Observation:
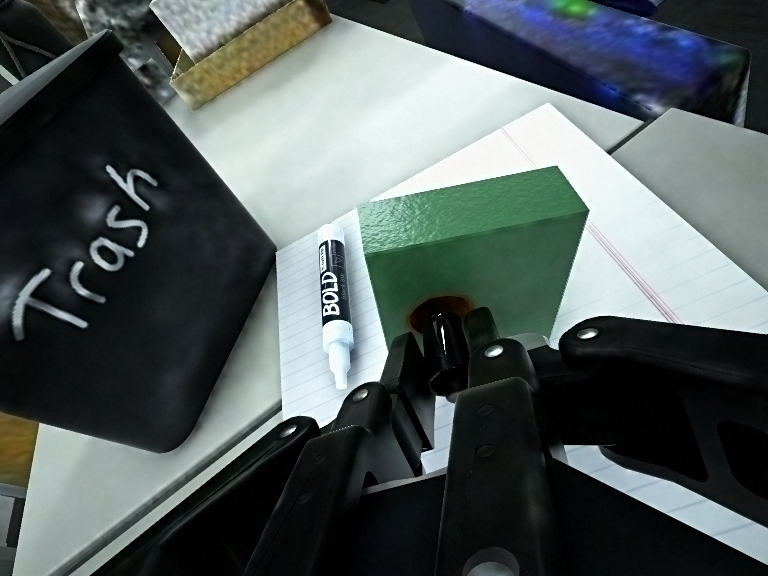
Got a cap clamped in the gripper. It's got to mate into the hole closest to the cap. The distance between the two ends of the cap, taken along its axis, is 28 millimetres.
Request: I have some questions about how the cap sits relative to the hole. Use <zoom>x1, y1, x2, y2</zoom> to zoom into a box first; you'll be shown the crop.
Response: <zoom>380, 260, 540, 420</zoom>
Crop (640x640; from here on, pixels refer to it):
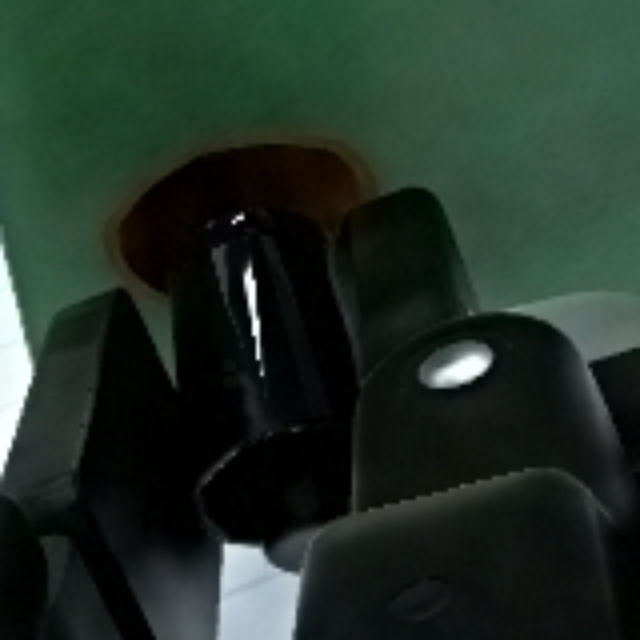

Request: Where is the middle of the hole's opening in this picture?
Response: (242, 225)

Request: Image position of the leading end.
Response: (250, 262)

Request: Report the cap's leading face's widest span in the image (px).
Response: 173 px

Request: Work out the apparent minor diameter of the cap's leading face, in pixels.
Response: 107 px

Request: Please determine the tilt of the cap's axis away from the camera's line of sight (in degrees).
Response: 52°

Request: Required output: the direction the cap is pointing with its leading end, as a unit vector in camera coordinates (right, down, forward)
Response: [-0.09, -0.71, 0.70]

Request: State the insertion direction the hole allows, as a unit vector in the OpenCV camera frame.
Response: [-0.13, -0.75, 0.65]

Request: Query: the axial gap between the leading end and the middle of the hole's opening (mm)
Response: 2 mm

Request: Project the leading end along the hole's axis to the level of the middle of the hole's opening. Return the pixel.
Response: (244, 242)

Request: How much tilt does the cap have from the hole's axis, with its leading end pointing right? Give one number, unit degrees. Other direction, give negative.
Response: 1

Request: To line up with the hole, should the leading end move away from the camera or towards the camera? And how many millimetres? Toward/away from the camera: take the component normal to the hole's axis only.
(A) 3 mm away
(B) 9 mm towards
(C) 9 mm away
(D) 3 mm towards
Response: D

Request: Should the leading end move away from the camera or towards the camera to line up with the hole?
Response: Towards

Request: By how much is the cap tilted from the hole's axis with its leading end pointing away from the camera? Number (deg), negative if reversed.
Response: 4

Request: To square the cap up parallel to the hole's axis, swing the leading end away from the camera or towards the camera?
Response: Towards

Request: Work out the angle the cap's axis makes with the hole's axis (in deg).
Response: 4°
